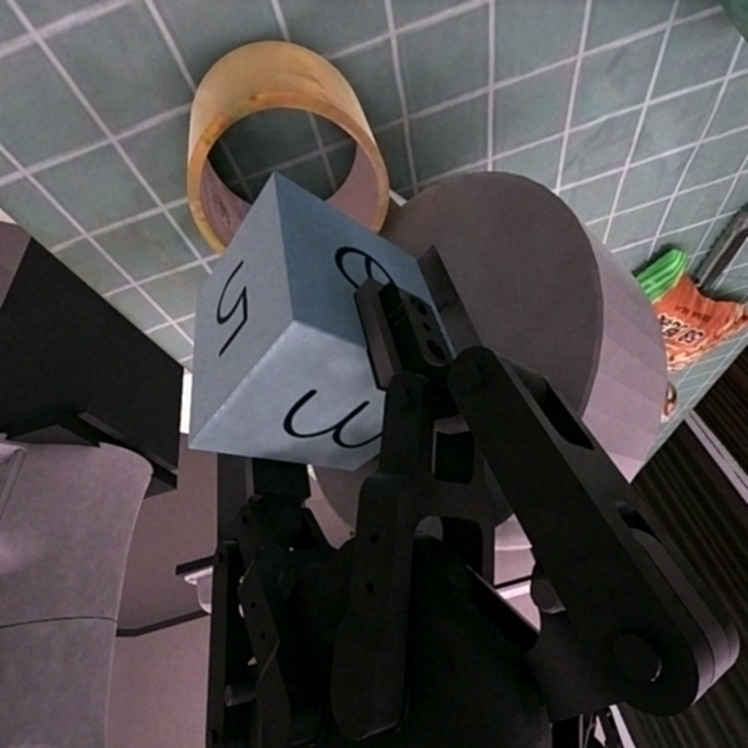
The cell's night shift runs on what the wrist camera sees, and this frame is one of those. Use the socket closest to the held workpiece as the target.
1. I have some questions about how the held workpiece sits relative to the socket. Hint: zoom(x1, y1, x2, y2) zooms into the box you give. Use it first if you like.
zoom(190, 190, 580, 580)
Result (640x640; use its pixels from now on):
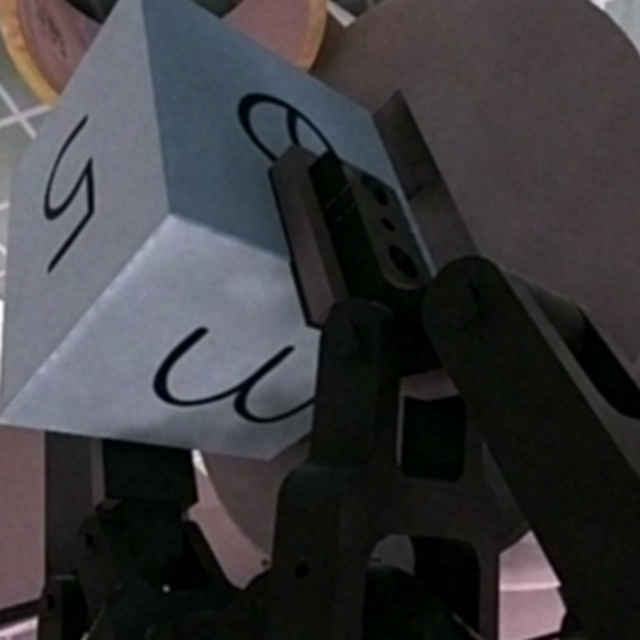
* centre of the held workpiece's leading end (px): (320, 283)
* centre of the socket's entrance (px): (351, 264)
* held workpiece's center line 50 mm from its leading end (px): (150, 221)
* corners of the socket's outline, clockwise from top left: (399, 87), (503, 303), (301, 446), (253, 240)
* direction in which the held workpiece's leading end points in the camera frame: [0.75, 0.25, 0.62]
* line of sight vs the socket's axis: 49°
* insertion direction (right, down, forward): [0.75, 0.24, 0.62]
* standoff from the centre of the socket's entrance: 5.4 mm
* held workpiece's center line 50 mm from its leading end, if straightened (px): (149, 224)
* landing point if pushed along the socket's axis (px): (335, 288)
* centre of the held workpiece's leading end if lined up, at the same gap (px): (336, 259)

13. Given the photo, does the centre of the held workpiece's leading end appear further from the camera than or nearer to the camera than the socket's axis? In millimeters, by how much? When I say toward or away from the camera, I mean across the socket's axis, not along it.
further, 2.7 mm

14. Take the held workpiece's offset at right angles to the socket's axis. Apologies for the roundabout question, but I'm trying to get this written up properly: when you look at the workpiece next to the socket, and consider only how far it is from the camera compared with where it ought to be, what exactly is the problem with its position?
It's too far from the camera

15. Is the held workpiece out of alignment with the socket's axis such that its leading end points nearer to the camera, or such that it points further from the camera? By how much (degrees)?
0°

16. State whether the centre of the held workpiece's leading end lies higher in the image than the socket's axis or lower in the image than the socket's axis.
lower

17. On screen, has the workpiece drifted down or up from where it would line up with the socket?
Down
